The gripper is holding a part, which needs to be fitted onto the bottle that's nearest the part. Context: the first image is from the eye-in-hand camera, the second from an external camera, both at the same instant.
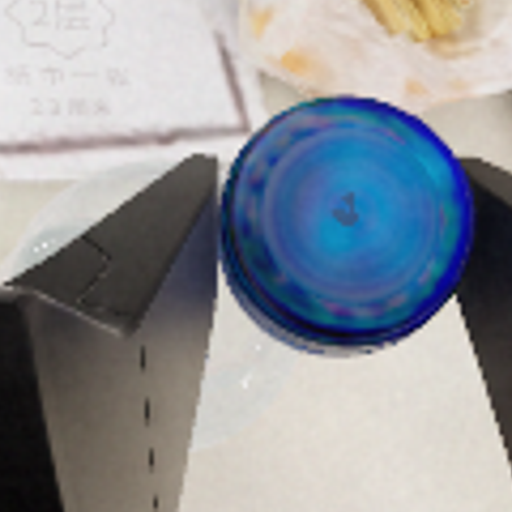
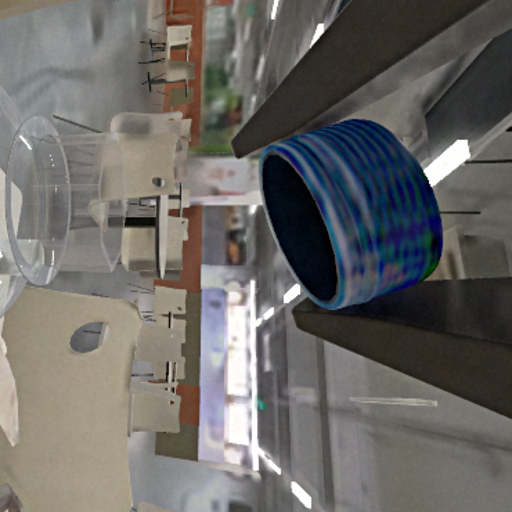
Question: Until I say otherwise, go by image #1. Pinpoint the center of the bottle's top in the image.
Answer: (223,297)
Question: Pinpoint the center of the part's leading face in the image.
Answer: (336,240)
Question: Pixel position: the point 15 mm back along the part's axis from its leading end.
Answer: (351,214)
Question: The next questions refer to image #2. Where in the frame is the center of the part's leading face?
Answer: (293,227)
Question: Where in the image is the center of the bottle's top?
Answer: (114,202)
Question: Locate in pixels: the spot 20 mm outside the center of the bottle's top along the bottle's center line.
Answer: (223,201)
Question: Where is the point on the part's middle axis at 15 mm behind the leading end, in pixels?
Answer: (377,200)
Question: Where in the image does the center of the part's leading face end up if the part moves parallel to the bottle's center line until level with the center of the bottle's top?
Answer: (120,226)
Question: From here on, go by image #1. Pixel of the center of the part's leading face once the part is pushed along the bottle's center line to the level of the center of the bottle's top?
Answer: (250,258)
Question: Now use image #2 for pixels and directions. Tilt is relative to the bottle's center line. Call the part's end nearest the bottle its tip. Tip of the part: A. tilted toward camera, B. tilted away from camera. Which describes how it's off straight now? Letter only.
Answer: A
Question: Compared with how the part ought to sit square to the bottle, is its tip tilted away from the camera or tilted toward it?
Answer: Toward it
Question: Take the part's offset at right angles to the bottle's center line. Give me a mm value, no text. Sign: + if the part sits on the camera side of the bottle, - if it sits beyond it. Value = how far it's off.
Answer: -7.0
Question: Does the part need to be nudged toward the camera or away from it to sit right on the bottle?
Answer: Toward it
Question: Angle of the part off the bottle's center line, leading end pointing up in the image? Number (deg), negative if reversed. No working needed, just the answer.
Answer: -20
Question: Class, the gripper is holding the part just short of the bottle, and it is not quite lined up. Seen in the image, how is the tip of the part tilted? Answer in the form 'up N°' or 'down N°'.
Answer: down 20°
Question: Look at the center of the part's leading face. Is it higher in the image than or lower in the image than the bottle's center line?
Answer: Lower
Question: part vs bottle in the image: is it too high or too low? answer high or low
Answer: low
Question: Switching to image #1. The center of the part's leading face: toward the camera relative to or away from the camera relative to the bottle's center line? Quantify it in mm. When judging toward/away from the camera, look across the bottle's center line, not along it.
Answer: Away, 6.1 mm
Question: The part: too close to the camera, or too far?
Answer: Too far
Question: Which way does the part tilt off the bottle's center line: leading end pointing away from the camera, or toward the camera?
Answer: Away
